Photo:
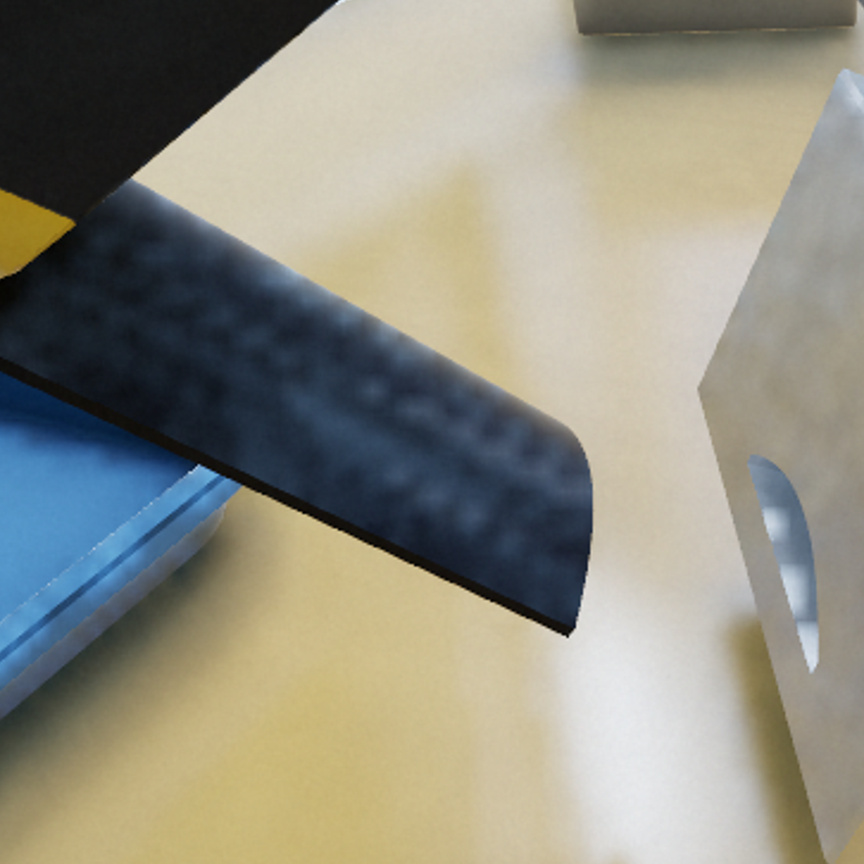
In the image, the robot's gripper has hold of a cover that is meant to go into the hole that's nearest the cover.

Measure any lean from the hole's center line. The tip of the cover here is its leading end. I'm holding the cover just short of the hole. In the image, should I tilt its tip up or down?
Up
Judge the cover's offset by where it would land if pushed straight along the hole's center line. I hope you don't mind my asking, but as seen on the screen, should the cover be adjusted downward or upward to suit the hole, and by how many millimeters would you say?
Upward, 1.9 mm
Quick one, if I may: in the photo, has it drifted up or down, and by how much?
Down, 1.9 mm
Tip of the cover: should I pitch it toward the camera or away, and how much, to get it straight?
Toward, 8.2°
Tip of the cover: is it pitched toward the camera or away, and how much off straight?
Away, 8.2°
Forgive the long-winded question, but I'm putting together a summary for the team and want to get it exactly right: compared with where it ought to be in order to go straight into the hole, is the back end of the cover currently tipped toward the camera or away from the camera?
Toward
